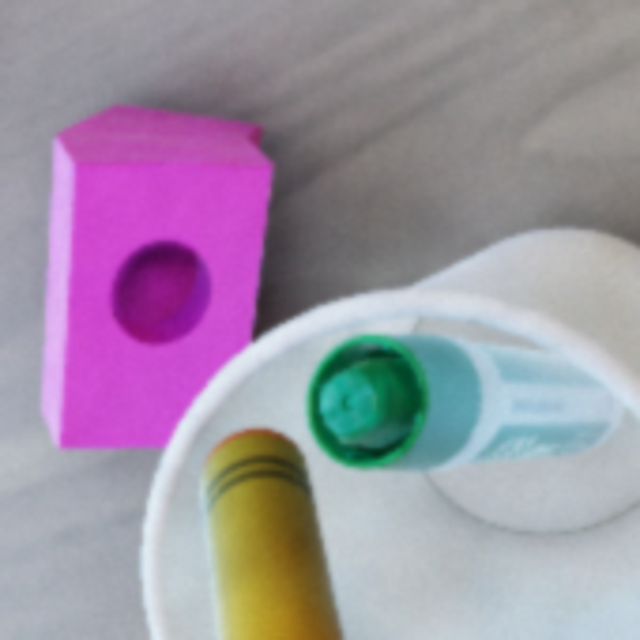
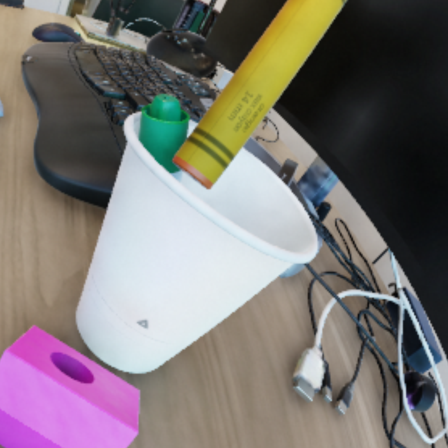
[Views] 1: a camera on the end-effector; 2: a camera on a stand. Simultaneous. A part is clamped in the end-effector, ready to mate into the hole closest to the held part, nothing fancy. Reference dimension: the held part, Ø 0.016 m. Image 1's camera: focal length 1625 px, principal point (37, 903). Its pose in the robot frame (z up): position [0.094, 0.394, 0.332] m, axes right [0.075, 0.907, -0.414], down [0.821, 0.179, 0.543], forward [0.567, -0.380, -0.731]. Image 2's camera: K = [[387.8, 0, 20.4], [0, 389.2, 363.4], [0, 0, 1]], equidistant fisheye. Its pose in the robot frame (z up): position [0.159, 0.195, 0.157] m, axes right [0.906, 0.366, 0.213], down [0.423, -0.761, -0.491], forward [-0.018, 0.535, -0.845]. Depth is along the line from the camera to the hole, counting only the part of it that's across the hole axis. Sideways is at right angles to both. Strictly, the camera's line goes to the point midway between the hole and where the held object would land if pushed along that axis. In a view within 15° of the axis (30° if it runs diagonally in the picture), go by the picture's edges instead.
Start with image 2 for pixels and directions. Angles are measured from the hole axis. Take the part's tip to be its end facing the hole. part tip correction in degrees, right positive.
6.8
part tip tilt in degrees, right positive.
-6.8
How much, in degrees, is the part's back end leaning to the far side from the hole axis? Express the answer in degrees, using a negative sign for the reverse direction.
-8.7
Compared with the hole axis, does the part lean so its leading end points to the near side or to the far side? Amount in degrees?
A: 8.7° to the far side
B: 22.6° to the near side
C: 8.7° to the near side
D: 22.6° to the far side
A
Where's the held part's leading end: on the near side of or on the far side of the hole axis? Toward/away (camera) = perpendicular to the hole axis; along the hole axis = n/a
Near side
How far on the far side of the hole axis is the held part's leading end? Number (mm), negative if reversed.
-3.0
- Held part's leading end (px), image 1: (253, 474)
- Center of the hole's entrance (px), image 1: (161, 293)
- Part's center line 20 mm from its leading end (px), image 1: (265, 547)
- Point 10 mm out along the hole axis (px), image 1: (172, 311)
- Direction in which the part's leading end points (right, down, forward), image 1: [0.01, -0.70, 0.71]
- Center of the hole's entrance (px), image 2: (72, 367)
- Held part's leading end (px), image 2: (190, 175)
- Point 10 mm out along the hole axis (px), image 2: (86, 345)
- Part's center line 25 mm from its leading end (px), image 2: (232, 119)
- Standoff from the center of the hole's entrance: 80.5 mm
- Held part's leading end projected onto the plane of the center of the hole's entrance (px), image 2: (73, 371)
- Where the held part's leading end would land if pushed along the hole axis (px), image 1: (145, 298)
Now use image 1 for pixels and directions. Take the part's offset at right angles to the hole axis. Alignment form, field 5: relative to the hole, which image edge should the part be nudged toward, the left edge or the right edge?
Right edge
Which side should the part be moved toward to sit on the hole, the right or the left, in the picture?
right
